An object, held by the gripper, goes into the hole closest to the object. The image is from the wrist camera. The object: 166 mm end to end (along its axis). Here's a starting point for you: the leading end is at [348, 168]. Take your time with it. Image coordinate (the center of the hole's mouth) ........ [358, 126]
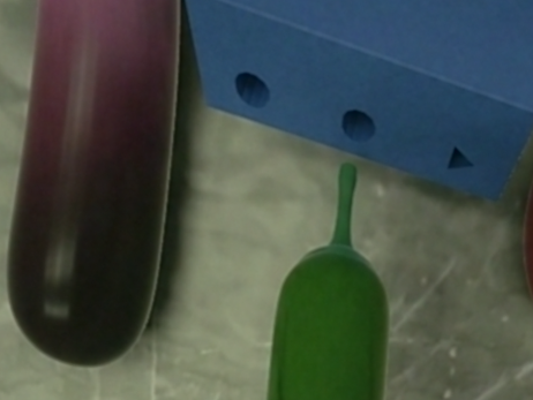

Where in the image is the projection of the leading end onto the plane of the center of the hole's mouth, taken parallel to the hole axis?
[356, 138]

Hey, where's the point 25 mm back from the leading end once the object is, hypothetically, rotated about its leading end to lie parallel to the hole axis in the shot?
[325, 258]

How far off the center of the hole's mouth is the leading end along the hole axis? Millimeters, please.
8.6 mm

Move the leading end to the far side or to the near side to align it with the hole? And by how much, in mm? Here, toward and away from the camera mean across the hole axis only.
3.7 mm to the near side

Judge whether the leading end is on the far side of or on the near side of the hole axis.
Far side

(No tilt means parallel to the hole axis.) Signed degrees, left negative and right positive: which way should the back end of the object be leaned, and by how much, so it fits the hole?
-9°

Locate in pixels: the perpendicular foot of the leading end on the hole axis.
[350, 157]
